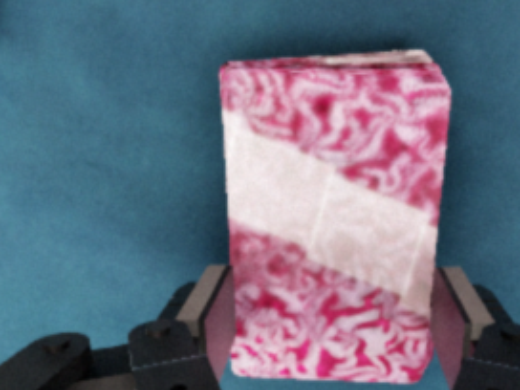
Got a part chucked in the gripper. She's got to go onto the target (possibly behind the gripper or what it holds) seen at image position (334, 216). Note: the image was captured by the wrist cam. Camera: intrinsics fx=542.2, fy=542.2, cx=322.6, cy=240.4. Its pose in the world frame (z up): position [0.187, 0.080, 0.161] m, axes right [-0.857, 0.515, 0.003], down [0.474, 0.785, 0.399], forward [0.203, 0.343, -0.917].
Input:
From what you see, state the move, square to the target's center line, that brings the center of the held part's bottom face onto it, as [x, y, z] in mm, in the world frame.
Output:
[-0.4, -0.3, 0.0]

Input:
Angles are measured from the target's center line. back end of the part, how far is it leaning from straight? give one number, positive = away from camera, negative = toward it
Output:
-6.8°

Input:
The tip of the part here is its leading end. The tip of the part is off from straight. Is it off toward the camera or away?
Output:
away

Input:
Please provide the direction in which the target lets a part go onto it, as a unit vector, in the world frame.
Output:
[0.00, 0.00, -1.00]

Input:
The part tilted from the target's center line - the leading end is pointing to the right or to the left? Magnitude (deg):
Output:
Right, 0.6°

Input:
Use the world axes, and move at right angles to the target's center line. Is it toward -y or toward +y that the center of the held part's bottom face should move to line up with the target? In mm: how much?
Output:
0 mm

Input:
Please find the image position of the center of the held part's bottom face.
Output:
(334,228)

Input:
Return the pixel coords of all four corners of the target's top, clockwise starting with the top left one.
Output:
(220,66), (440,59), (426,337), (249,342)

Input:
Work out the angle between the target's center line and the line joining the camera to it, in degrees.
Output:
21.0°

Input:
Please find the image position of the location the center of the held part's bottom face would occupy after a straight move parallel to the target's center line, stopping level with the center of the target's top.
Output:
(333,218)

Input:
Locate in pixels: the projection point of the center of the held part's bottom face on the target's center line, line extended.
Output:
(334,226)
